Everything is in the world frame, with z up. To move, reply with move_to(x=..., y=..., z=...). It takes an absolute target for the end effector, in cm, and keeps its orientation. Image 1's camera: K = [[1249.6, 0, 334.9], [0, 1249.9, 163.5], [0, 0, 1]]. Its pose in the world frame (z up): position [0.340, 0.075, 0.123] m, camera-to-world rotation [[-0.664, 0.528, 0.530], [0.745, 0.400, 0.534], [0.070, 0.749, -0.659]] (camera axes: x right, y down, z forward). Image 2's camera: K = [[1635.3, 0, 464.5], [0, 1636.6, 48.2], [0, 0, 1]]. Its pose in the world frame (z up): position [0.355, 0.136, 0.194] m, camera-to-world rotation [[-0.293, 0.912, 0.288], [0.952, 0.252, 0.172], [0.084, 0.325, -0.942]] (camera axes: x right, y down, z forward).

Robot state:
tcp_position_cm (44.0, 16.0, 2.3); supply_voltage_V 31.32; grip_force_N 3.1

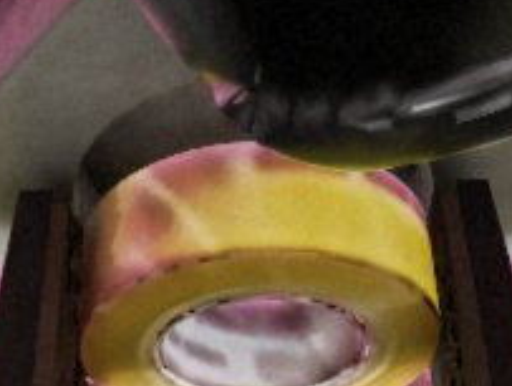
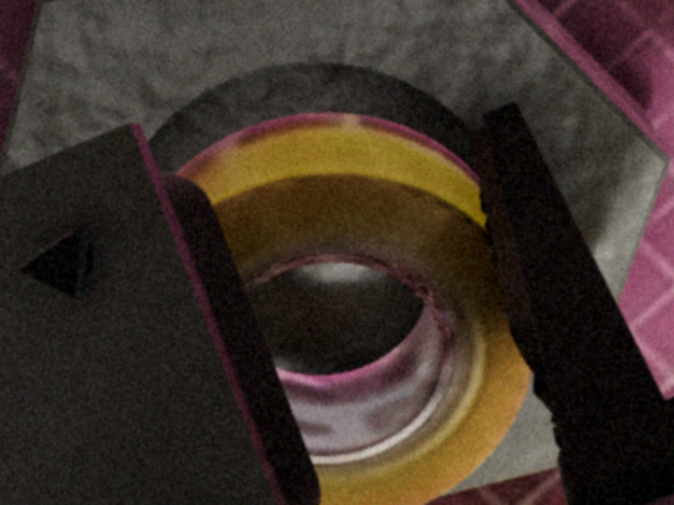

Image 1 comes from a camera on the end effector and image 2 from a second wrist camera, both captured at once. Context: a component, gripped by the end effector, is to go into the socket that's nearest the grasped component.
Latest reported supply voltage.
31.32 V
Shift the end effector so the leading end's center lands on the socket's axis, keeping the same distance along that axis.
move_to(x=43.8, y=15.8, z=2.3)
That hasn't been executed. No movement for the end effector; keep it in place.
move_to(x=44.0, y=16.0, z=2.3)
